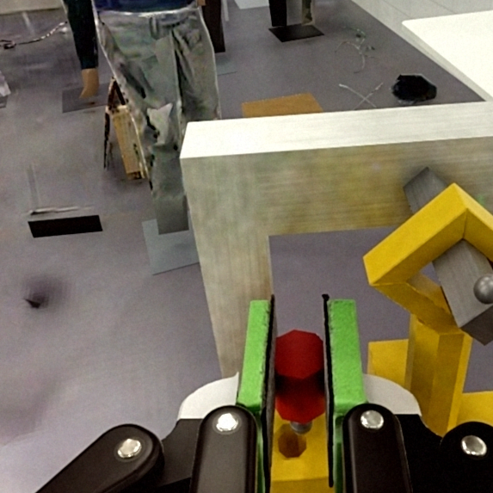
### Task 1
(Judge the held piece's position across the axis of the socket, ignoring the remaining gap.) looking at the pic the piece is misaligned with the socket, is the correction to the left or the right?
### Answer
to the left
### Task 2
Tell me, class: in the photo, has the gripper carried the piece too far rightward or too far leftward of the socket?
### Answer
It has carried it too far rightward.
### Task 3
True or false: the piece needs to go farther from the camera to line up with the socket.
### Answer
False
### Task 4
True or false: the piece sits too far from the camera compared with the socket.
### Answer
True
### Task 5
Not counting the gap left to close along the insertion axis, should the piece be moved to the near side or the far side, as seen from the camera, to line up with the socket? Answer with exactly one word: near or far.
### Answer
near
